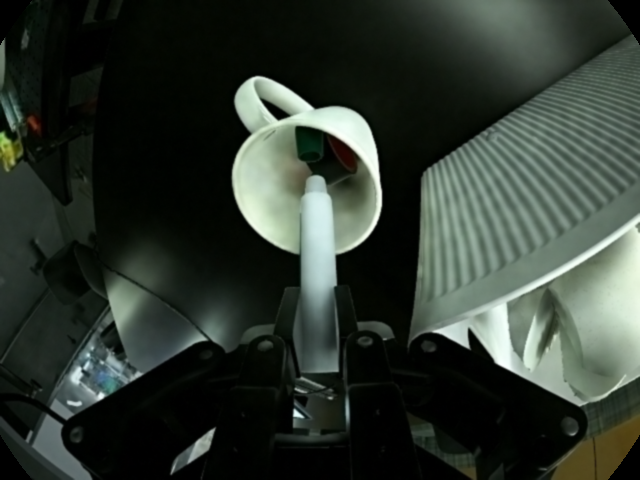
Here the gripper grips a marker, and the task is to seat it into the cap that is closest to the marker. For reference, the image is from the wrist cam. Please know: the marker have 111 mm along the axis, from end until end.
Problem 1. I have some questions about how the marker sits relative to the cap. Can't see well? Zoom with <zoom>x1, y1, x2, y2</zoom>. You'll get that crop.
<zoom>260, 130, 380, 250</zoom>
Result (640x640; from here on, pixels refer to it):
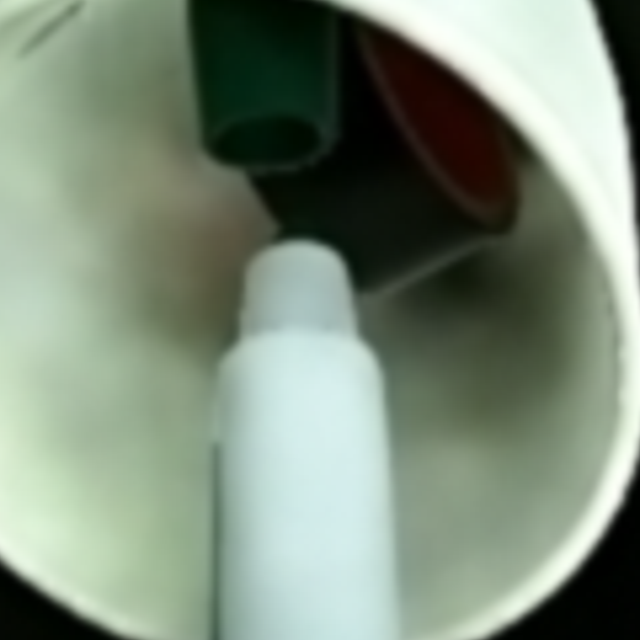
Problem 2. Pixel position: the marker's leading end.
(296, 223)
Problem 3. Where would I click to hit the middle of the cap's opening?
(268, 142)
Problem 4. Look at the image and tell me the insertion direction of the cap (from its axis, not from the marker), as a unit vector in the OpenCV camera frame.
[-0.04, -0.99, 0.16]
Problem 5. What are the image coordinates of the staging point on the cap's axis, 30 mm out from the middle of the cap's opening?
(275, 377)
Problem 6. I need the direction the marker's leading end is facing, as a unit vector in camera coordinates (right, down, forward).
[-0.03, -0.90, 0.44]
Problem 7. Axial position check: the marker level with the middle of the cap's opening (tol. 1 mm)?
no
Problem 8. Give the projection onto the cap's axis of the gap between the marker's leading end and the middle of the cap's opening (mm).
12.6
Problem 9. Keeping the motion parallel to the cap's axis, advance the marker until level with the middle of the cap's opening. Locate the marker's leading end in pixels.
(292, 127)
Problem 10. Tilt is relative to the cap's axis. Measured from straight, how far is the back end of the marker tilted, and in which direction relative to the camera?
16.9°, toward the camera
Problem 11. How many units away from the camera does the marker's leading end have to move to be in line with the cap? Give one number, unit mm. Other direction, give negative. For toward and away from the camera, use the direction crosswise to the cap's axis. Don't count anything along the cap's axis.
3.5
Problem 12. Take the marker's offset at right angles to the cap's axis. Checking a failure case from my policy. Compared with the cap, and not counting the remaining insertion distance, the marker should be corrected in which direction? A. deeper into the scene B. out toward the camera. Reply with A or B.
A
